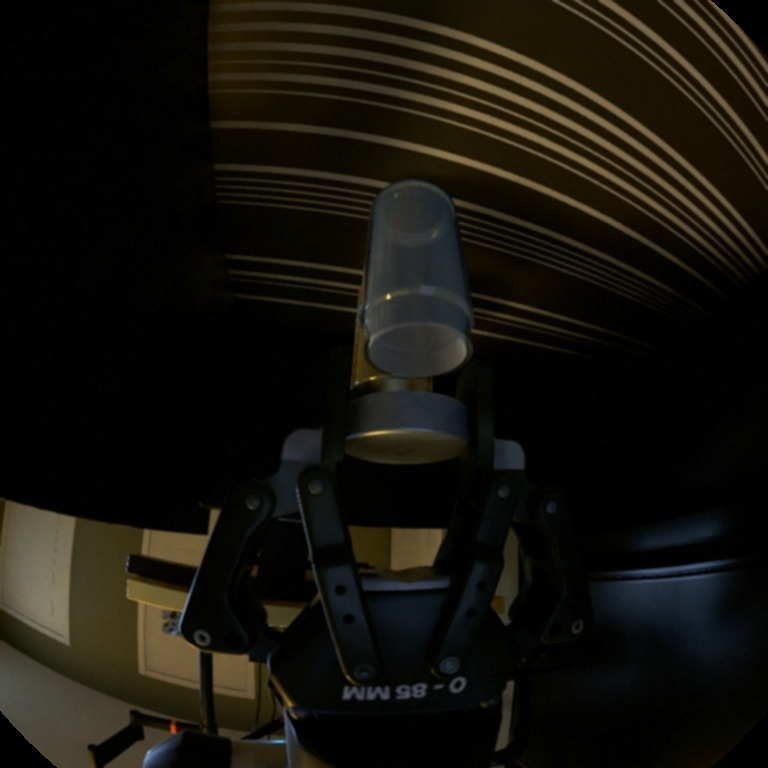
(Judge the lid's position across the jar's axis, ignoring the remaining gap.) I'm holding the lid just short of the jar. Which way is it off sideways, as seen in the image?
Left.
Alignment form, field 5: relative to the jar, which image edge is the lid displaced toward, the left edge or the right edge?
Left edge
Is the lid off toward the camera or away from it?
away
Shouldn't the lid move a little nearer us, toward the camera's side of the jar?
Yes
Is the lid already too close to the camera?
No
